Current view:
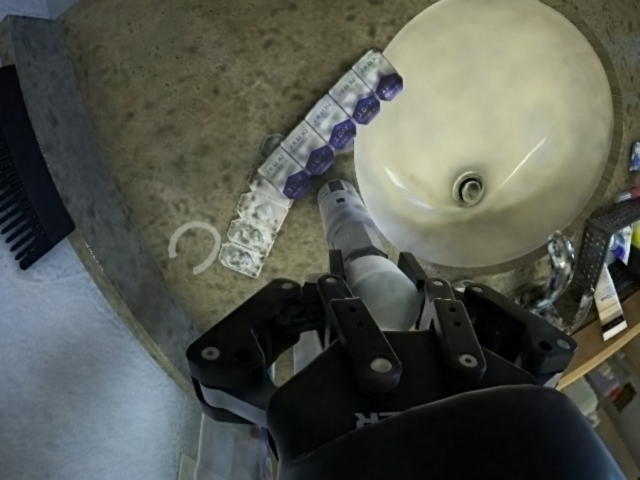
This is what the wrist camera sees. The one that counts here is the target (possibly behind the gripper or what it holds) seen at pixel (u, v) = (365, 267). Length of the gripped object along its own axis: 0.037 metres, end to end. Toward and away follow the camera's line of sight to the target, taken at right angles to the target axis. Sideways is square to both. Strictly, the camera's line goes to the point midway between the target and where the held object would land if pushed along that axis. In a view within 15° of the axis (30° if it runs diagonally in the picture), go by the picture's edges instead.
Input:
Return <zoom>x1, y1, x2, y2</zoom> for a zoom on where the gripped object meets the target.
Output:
<zoom>280, 210, 450, 380</zoom>
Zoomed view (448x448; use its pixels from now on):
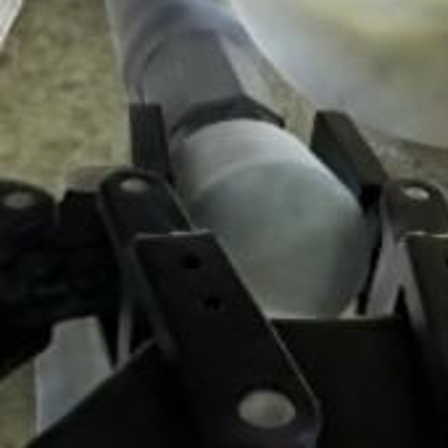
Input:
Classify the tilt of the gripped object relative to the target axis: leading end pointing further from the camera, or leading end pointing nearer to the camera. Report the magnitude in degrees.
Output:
21 degrees further
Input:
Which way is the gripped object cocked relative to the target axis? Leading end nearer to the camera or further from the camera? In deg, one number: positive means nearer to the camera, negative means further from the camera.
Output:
-21
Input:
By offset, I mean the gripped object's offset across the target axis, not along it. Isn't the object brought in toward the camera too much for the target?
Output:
No
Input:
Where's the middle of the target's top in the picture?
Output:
(224, 152)
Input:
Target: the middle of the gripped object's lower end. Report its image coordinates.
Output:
(238, 198)
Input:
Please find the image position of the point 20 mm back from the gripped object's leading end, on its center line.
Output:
(255, 229)
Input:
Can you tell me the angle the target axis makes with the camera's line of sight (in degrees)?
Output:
37
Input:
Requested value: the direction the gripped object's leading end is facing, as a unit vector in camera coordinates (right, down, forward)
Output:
[0.01, -0.14, 0.99]
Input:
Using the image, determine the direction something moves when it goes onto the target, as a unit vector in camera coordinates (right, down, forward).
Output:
[-0.09, -0.48, 0.87]
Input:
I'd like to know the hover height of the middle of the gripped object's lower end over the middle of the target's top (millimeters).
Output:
13.8
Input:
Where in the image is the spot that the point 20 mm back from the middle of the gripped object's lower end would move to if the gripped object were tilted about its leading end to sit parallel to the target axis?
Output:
(262, 261)
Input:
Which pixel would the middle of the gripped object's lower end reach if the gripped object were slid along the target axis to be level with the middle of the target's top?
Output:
(224, 161)
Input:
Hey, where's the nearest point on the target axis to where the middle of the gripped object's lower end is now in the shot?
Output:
(238, 189)
